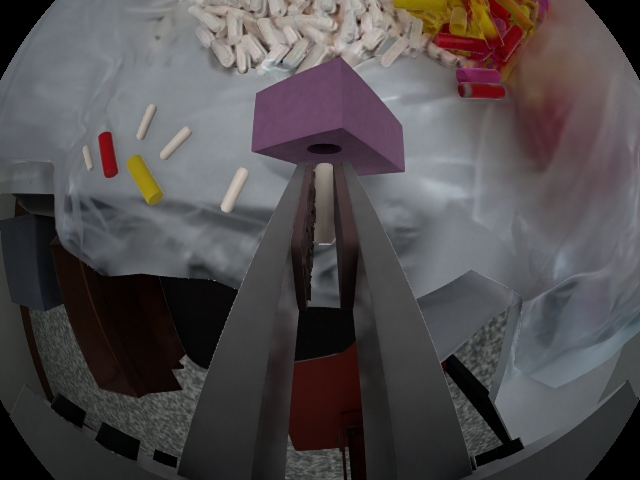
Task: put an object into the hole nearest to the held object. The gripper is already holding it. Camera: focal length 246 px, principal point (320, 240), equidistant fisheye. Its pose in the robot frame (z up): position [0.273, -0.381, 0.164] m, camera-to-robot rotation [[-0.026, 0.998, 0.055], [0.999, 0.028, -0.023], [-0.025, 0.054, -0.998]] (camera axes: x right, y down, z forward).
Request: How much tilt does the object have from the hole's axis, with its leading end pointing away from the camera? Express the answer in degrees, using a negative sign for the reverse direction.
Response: 12
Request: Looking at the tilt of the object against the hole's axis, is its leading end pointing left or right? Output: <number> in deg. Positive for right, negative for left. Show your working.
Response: Leading end at (324, 165)
30 mm back along its center line: (324, 237)
If it were straight, that would be at (324, 238)
The difference has a component of 0.3 px right
At about 2.54 px/mm, that's 0.3 / 2.54 = 0.1 mm
Its tail end leans asin(0.1 / 30) = 0° that way
Answer: 0
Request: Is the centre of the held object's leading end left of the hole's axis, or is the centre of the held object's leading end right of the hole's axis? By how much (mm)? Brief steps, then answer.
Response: Leading end at (324, 165), hole at (324, 149)
Gap along the axis ≈ 7.0 mm
Pushed straight in, it lands at (324, 149)
Its miss has a component of 0.6 px right
Scale that way ≈ 2.4 px/mm
Offset = 0.6 / 2.4 = 0.2 mm
Answer: Right, 0.2 mm
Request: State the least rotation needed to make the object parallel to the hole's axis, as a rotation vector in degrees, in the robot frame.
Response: [0, 12, 0]
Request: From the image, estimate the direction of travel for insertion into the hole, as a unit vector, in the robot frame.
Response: [-1.00, -0.02, 0.00]
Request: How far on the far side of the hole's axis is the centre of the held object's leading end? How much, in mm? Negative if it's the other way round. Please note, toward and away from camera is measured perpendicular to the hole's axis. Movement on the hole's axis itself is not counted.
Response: 0.2
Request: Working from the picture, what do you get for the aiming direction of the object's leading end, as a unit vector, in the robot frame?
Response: [-0.98, -0.03, -0.20]
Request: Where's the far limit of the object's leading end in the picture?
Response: (324, 169)
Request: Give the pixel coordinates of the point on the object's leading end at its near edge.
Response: (324, 161)
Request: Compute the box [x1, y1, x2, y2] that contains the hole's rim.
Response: [306, 143, 342, 154]
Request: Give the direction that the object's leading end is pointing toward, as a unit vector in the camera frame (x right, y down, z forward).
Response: [0.01, -0.99, 0.15]
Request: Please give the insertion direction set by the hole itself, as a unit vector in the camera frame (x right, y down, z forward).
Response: [0.01, -1.00, -0.05]
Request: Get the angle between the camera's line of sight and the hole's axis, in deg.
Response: 72 degrees
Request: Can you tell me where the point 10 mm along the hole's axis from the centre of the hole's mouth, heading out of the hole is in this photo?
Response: (324, 172)
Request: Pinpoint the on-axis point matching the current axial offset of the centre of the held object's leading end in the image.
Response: (324, 165)
